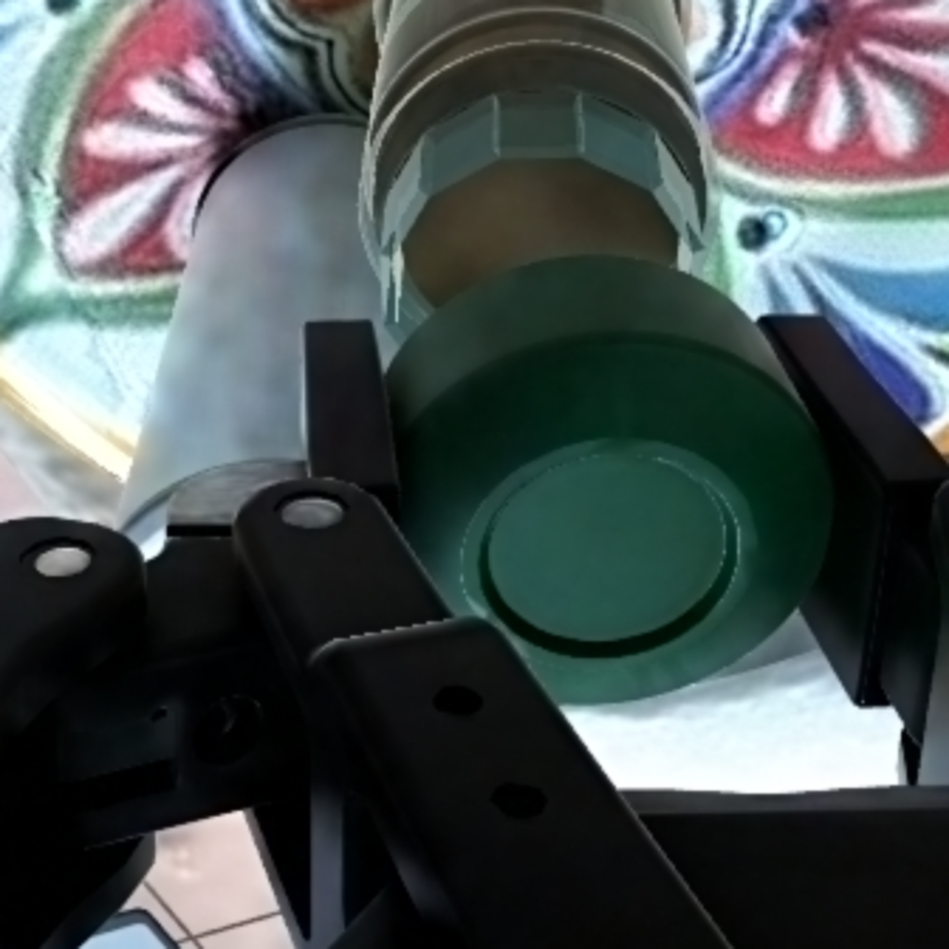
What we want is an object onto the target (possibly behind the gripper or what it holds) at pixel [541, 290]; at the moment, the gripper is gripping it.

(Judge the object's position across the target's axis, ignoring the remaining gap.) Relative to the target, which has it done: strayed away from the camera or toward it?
away
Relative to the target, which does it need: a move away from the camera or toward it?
toward
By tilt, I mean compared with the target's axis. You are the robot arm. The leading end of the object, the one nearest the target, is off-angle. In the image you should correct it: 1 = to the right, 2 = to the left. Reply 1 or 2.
1
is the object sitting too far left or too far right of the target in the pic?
too far right
